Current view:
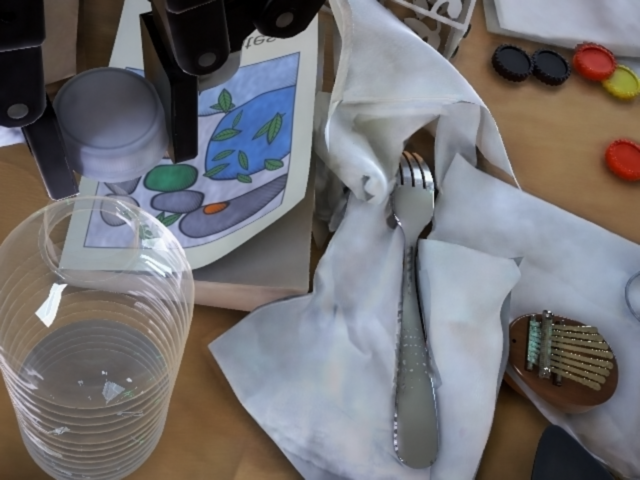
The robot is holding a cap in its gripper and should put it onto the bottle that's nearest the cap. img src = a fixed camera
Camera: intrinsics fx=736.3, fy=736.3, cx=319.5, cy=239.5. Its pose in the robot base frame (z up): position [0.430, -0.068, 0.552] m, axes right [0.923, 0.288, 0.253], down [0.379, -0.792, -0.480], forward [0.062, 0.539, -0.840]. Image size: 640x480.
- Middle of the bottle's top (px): (92, 236)
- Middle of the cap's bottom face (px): (113, 135)
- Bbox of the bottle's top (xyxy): [38, 193, 145, 283]
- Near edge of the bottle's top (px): (91, 283)
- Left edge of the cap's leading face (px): (56, 136)
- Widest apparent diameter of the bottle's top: 107 px
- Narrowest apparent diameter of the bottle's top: 89 px
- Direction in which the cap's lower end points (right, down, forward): [-0.15, 0.44, 0.89]
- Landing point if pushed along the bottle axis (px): (112, 179)
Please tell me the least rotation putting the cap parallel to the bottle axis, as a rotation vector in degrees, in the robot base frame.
[-5, 5, 0]
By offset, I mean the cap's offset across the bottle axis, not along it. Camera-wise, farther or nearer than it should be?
Farther
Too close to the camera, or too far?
Too far.
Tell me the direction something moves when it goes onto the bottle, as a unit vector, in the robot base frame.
[0.00, 0.00, -1.00]
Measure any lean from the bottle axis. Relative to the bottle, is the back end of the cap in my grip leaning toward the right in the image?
No
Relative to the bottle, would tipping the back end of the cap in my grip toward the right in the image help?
Yes
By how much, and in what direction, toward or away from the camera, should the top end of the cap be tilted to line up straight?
3° away from the camera
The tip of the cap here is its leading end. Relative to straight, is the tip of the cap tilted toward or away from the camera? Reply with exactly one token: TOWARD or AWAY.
AWAY
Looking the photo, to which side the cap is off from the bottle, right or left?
Right
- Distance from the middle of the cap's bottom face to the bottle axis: 19.2 mm
